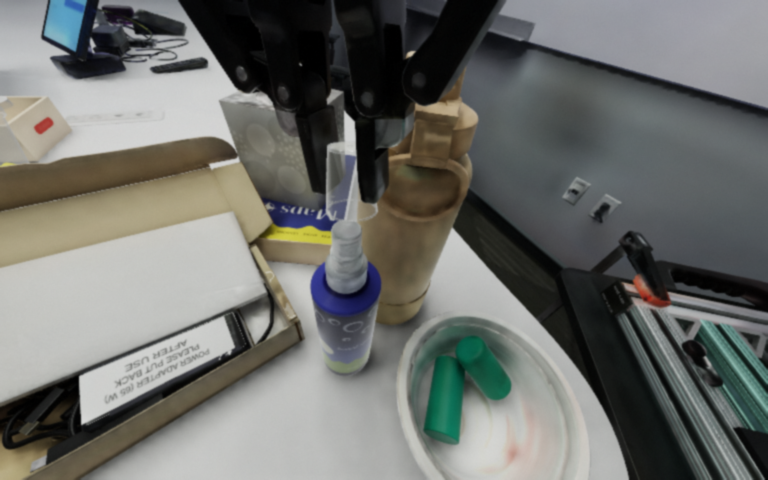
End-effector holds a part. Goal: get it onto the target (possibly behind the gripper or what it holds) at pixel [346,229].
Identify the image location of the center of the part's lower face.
(352,210)
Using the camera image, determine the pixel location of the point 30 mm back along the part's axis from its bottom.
(350,152)
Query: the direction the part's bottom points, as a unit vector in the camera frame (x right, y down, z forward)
[-0.04, 0.85, 0.52]
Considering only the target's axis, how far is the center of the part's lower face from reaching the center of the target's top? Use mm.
14 mm
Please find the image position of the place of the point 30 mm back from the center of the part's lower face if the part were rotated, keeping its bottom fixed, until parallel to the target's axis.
(353,159)
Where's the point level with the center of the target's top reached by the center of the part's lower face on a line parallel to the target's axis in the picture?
(351,229)
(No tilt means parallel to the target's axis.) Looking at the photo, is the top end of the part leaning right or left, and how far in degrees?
Left, 3°
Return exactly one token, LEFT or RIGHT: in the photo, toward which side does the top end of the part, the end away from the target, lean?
LEFT
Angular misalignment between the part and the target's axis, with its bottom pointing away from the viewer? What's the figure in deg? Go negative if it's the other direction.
-15
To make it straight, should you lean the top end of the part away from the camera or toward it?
toward
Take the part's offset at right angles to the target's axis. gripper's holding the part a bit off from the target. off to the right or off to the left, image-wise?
to the right
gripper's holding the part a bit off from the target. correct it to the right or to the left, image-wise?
to the left
